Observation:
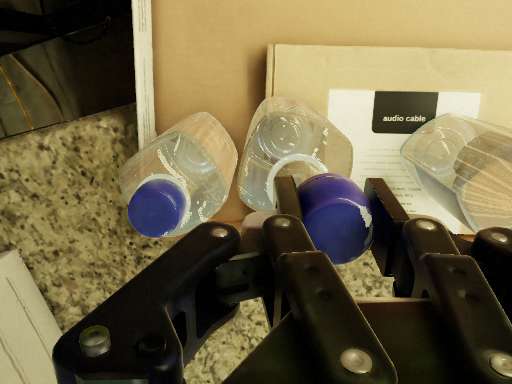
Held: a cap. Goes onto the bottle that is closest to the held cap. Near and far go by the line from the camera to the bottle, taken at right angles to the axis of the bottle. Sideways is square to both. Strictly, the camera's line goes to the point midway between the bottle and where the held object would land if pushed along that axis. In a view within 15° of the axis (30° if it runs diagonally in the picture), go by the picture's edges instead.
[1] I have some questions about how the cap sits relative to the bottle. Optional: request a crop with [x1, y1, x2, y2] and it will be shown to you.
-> [240, 140, 400, 300]
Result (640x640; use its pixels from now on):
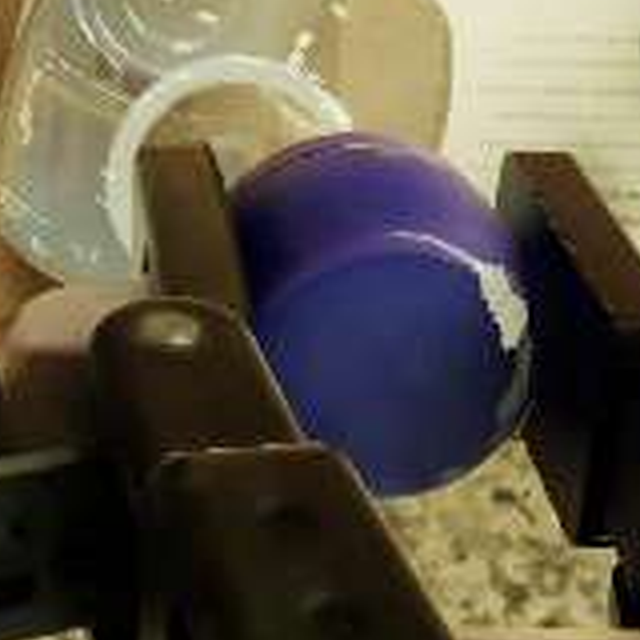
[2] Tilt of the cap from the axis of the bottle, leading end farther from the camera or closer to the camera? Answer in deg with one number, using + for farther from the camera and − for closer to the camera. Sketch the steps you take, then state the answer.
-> Leading end at [343, 265]
20 mm back along its center line: [384, 368]
If it were straight, that would be at [374, 338]
The difference has a component of 31.7 px farther from the camera
At about 10.54 px/mm, that's 31.7 / 10.54 = 3.0 mm
Its back end leans asin(3.0 / 20) = 9° that way, so its leading end points closer to the camera
So: -9
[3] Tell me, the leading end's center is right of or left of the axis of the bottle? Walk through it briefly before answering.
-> Leading end at [343, 265], bottle at [245, 226]
Gap along the axis ≈ 34.0 mm
Pushed straight on, it lands at [303, 172]
Its miss has a component of 72.2 px right
Scale that way ≈ 8.53 px/mm
Offset = 72.2 / 8.53 = 8.5 mm
So: Right
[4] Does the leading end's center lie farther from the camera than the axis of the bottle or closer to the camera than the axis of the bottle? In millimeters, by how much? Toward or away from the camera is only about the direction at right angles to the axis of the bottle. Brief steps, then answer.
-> Leading end at [343, 265], bottle at [245, 226]
Gap along the axis ≈ 34.0 mm
Pushed straight on, it lands at [303, 172]
Its miss has a component of 32.4 px closer to the camera
Scale that way ≈ 8.08 px/mm
Offset = 32.4 / 8.08 = 4.0 mm
So: Closer, 4.0 mm
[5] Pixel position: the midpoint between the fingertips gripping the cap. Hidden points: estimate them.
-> [346, 229]
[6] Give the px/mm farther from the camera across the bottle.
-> 8.0
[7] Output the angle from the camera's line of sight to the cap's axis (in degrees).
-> 29°
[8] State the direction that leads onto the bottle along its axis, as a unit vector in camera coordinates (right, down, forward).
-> [0.02, -0.29, 0.96]
